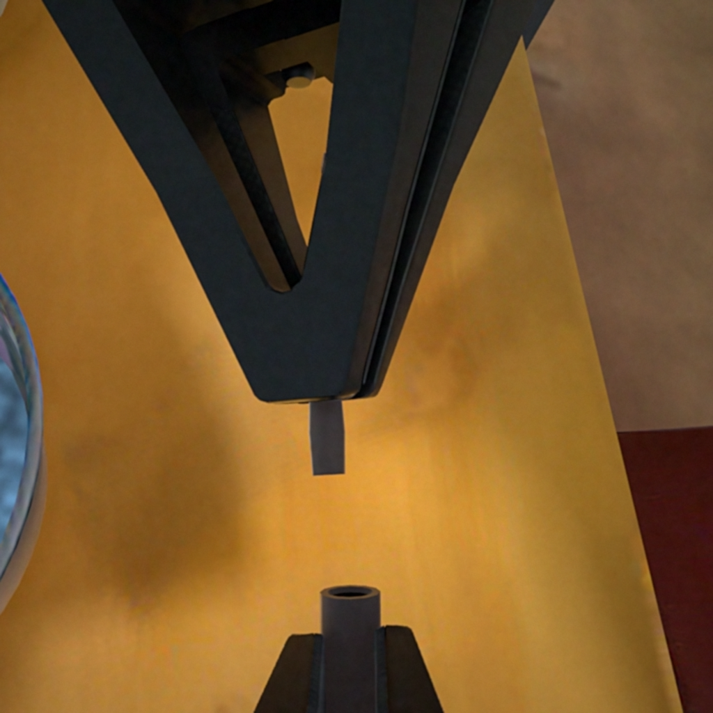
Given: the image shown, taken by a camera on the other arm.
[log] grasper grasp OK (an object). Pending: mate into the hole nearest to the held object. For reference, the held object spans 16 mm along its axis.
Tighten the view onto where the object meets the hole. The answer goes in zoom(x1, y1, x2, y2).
zoom(220, 360, 510, 650)
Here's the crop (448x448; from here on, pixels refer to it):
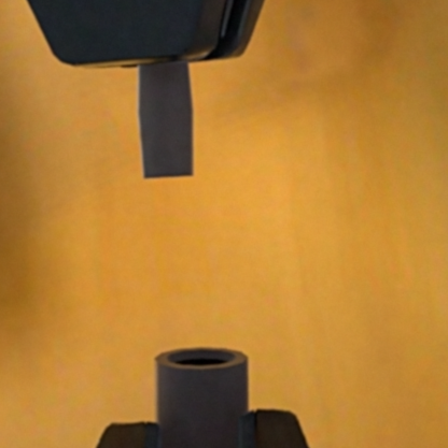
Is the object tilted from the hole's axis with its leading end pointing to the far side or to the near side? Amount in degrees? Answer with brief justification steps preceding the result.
If it were straight, the object would be seen about 87° from end-on
It's seen about 91° from end-on
Its back end leans 91 - 87 = 4° to the far side, so its leading end points to the near side
Answer: Near side, 4 deg
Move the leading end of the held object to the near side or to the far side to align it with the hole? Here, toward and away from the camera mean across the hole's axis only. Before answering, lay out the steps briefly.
Leading end at [168, 177], hole at [200, 358]
Gap along the axis ≈ 16.4 mm
Pushed straight in, it lands at [167, 362]
Its miss has a component of 3.7 px to the near side
Scale that way ≈ 2.44 px/mm
Offset = 3.7 / 2.44 = 1.5 mm
Answer: Far side
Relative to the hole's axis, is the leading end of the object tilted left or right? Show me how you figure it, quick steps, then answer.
Leading end at [168, 177]
10 mm back along its center line: [163, 68]
If it were straight, that would be at [169, 68]
The difference has a component of 6.2 px left
At about 10.83 px/mm, that's 6.2 / 10.83 = 0.6 mm
Its back end leans asin(0.6 / 10) = 3° that way, so its leading end points right
Answer: Right
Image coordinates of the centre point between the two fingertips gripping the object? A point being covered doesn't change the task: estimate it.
[163, 60]
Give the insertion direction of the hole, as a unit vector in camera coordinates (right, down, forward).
[0.00, 0.99, -0.10]
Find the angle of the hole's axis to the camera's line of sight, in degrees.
78 deg
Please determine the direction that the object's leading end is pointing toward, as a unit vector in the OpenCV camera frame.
[0.05, 0.98, -0.17]
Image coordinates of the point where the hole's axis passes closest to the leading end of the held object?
[201, 176]
